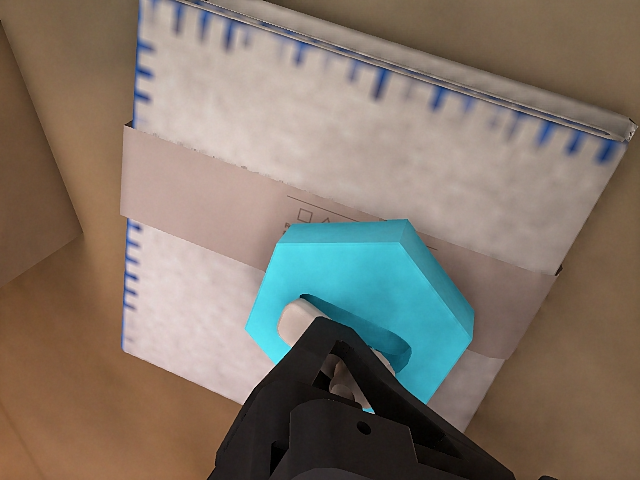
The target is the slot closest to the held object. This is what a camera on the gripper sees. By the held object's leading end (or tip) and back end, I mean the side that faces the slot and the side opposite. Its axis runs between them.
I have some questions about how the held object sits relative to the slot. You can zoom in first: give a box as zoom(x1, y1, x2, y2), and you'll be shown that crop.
zoom(240, 200, 490, 450)
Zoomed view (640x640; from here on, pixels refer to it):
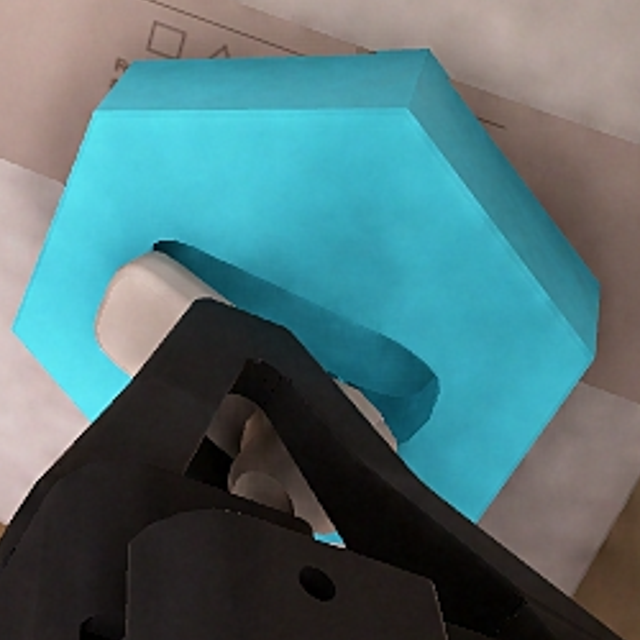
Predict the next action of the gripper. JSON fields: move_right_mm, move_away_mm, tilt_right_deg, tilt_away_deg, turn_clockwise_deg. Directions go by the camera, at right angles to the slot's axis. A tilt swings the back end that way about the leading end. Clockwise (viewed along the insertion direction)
{"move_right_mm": 1.6, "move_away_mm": 0.3, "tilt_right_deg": 19, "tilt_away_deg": 4, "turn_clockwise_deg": 0}
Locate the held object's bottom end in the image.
(256, 375)
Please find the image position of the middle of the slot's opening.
(281, 345)
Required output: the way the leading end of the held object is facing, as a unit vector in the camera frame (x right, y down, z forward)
[0.54, -0.24, 0.80]
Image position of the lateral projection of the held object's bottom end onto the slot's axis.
(266, 381)
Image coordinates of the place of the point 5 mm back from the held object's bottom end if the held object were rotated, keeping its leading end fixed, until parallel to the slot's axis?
(246, 398)
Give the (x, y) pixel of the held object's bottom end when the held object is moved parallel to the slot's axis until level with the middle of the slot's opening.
(271, 339)
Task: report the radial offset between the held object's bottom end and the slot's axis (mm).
1.7 mm
